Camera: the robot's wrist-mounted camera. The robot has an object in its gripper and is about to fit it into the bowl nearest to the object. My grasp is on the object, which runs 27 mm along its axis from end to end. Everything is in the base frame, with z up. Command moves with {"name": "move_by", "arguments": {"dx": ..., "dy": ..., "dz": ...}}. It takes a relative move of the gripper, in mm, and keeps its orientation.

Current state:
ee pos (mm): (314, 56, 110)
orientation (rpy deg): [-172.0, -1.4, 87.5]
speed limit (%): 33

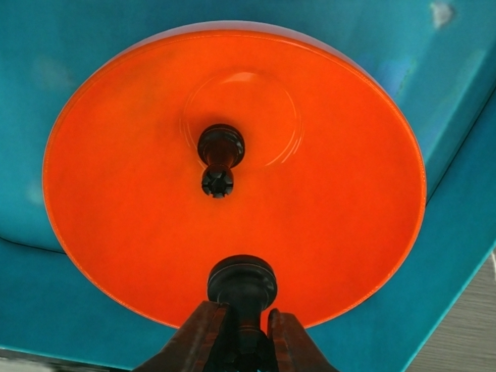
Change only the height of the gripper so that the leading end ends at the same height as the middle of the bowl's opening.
{"name": "move_by", "arguments": {"dx": 0, "dy": 0, "dz": -33}}
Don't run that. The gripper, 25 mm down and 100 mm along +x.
{"name": "move_by", "arguments": {"dx": 100, "dy": 0, "dz": -25}}
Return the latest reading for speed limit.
33%
